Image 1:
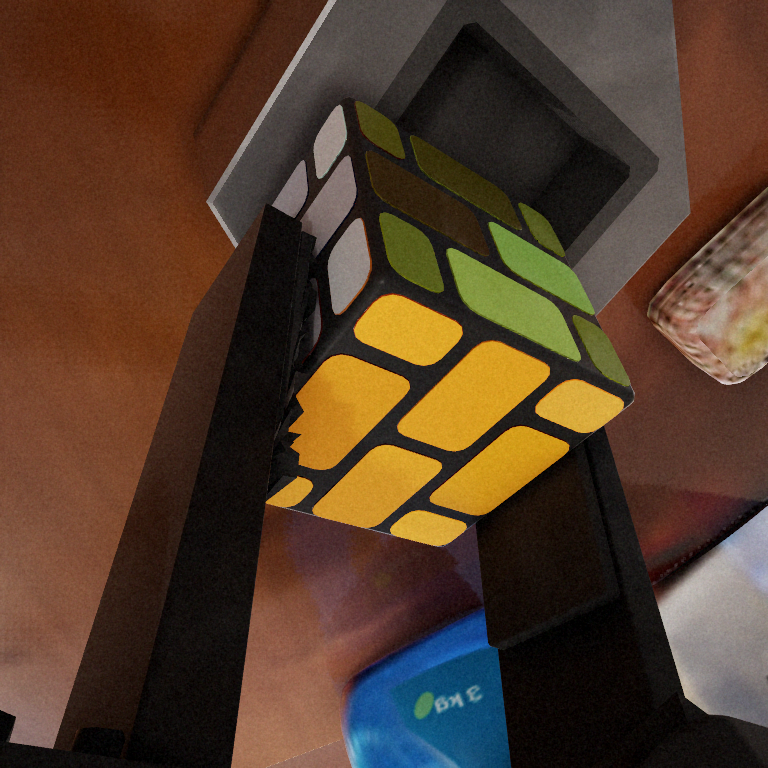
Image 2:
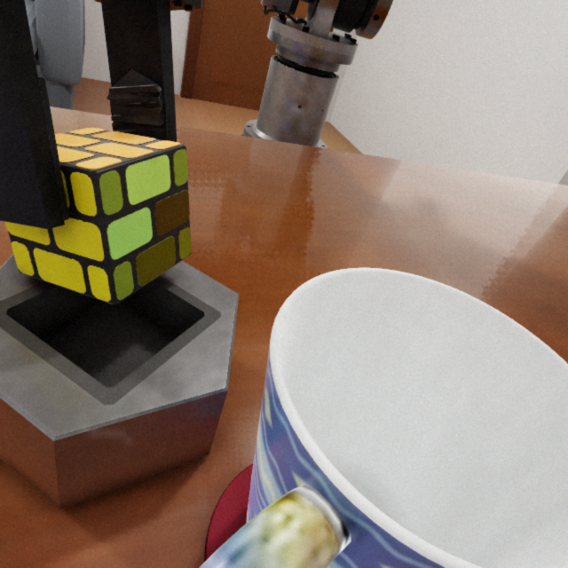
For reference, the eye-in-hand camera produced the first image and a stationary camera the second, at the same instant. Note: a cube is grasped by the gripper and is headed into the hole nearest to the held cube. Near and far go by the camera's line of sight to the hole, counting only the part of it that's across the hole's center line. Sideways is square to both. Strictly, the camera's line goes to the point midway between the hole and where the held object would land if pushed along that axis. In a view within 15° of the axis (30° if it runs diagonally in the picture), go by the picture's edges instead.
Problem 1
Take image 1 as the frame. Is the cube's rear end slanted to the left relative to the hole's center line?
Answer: Yes
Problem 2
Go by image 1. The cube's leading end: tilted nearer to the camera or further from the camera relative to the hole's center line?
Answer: Nearer
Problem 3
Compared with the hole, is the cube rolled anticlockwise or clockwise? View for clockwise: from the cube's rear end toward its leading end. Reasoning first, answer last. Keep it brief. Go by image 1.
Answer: Across its leading end, its midline runs from (272, 200) to (471, 300)
Matched to the hole, that would run from (277, 192) to (465, 306)
So it's rolled about 5° anticlockwise
=> Anticlockwise
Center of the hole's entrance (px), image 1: (477, 209)
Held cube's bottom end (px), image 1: (380, 255)
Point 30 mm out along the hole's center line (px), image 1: (535, 268)
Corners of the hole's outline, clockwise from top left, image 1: (470, 15), (634, 170), (482, 348), (308, 250)
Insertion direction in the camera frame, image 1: [-0.27, -0.58, 0.76]
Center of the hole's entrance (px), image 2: (113, 312)
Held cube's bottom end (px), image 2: (111, 263)
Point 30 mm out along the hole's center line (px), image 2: (115, 255)
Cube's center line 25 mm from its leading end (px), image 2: (103, 211)
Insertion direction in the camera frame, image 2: [-0.26, 0.77, 0.58]
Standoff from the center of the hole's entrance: 7.0 mm
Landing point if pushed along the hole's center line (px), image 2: (110, 275)
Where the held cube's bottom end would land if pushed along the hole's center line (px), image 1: (372, 241)
